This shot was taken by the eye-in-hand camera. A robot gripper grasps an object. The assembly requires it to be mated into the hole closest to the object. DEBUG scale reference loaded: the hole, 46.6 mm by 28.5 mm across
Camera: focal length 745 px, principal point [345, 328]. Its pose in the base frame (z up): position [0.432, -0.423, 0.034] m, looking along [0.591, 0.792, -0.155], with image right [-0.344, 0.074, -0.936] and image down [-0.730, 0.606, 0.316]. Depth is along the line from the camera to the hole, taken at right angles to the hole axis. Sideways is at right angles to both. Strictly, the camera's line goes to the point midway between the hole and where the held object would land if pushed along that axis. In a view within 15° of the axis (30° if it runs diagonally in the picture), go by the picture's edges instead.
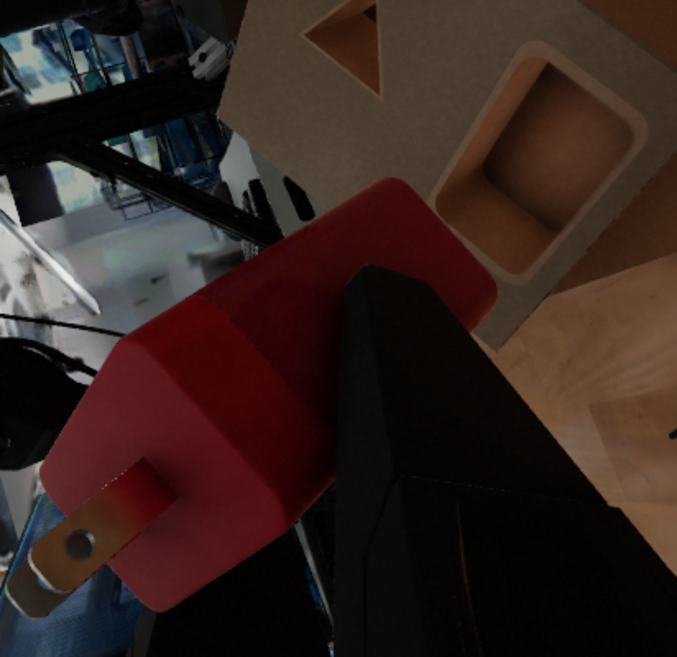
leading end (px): [374, 303]
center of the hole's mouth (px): [523, 175]
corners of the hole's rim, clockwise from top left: [529, 46], [643, 133], [519, 281], [429, 208]
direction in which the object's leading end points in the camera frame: [0.54, -0.45, 0.71]
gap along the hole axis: 57 mm
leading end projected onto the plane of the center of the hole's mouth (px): [512, 184]
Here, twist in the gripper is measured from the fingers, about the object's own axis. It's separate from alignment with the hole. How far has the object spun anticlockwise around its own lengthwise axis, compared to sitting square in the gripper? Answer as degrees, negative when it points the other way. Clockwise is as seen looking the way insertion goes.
1
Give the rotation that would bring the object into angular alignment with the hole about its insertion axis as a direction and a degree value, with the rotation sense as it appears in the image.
anticlockwise 10 deg
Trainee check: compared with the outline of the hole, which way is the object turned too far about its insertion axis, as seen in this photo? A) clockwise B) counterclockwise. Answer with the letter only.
A
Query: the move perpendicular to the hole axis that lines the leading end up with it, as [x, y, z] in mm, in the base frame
[-1.1, -2.9, -1.7]
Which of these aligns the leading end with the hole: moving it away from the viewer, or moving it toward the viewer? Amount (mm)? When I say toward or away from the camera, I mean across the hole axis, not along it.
4 mm toward
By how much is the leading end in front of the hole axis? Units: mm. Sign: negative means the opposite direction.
-4
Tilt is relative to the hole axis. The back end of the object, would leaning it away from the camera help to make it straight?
Yes
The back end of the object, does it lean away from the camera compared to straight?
No
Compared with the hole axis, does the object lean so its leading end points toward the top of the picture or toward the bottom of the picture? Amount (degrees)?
1 deg down
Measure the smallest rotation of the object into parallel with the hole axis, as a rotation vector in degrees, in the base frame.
[-3, 2, -2]
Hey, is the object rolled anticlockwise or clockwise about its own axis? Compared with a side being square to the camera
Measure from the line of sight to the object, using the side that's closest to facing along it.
anticlockwise
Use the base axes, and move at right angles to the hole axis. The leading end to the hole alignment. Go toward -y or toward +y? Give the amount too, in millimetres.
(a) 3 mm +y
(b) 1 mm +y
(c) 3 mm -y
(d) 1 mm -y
c
